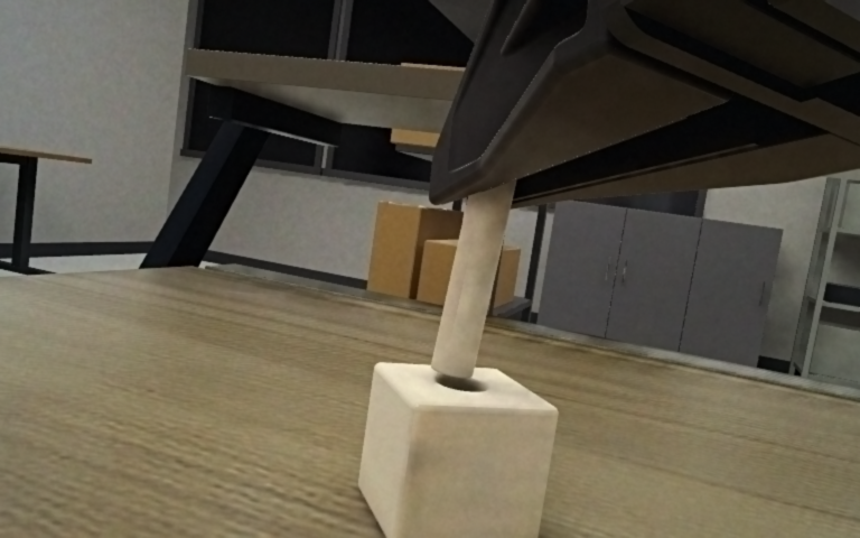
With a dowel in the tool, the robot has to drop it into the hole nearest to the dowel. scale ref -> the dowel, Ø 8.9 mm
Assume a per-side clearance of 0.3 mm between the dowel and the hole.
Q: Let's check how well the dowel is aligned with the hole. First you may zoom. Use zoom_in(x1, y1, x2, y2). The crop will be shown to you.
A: zoom_in(340, 200, 580, 440)
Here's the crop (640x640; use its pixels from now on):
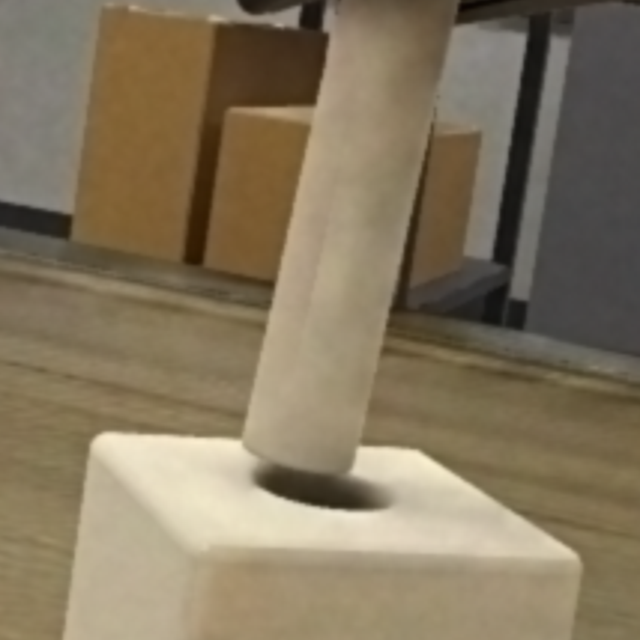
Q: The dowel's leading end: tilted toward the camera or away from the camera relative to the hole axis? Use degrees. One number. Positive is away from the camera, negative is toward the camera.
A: -2
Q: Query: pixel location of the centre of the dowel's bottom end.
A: (296, 458)
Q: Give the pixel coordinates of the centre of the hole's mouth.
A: (325, 487)
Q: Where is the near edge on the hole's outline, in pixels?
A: (323, 504)
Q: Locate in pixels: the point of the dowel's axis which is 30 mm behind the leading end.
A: (381, 81)
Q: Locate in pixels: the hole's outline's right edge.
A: (392, 497)
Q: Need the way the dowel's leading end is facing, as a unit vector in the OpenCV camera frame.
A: [-0.21, 0.97, 0.08]
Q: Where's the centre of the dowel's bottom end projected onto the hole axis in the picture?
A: (328, 467)
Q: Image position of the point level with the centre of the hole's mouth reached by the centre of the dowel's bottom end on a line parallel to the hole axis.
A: (293, 477)
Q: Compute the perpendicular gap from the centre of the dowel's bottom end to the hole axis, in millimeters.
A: 2.9 mm
